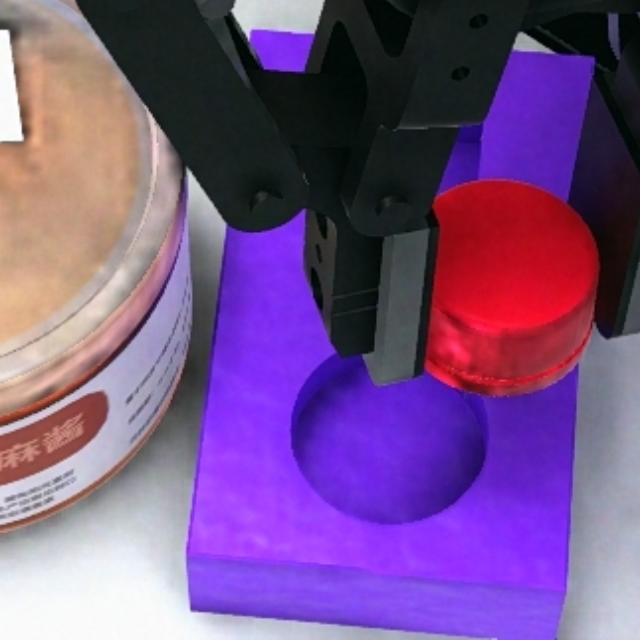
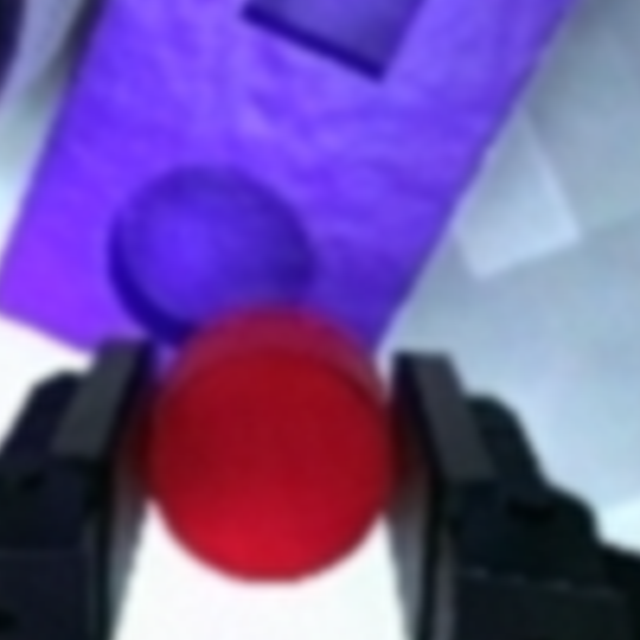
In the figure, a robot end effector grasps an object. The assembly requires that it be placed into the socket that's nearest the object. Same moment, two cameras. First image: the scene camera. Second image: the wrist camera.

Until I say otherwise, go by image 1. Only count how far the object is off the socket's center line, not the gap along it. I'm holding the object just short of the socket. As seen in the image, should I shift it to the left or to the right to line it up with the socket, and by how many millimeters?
To the left, 14.2 mm
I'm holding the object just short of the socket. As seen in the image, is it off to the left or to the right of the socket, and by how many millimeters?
To the right, 14.2 mm
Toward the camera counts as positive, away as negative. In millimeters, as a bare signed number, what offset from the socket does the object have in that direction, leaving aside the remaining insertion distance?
-3.3
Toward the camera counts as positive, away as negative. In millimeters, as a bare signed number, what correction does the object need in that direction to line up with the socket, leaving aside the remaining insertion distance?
3.3
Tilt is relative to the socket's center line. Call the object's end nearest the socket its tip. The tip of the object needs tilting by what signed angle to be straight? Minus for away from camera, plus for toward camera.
-11°
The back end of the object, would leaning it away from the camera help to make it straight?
No
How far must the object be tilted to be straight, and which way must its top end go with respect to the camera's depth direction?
11 degrees, top end toward the camera
